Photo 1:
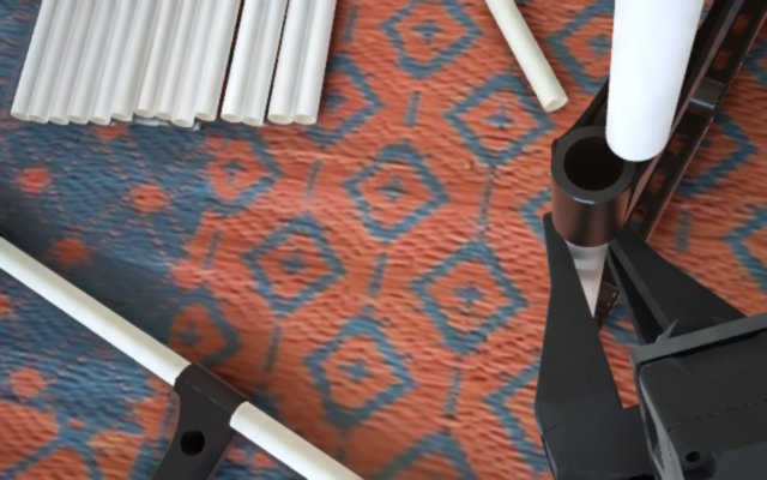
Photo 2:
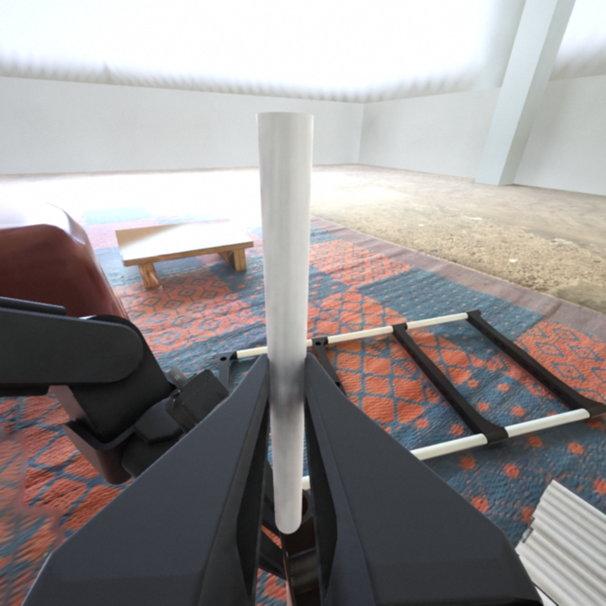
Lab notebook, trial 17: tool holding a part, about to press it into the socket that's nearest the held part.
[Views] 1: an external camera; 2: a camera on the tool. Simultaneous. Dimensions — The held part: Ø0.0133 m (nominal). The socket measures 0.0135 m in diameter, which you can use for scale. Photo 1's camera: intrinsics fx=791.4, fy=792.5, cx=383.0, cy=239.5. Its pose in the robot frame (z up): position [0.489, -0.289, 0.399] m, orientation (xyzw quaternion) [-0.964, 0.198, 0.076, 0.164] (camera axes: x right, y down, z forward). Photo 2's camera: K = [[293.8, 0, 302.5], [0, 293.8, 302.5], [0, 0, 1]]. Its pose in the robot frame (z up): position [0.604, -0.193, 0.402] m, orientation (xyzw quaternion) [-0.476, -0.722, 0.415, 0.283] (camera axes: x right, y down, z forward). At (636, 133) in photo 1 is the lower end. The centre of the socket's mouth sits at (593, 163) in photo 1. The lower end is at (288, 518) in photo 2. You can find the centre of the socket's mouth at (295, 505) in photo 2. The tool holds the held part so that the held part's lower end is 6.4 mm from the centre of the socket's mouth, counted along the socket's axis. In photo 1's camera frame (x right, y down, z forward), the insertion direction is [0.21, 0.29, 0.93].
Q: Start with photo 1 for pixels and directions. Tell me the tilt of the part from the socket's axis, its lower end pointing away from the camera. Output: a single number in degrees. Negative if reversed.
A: 1

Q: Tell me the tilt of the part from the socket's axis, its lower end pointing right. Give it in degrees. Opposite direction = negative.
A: 1

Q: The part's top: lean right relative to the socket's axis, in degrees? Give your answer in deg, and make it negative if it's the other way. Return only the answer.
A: -1

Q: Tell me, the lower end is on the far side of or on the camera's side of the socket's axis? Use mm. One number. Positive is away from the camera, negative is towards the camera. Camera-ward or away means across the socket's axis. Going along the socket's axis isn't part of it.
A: 5.9
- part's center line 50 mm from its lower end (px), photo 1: (656, 12)
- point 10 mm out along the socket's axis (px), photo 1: (595, 146)
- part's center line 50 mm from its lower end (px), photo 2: (287, 457)
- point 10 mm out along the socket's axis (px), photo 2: (295, 495)
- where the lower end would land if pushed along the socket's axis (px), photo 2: (288, 524)
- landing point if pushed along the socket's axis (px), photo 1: (634, 144)
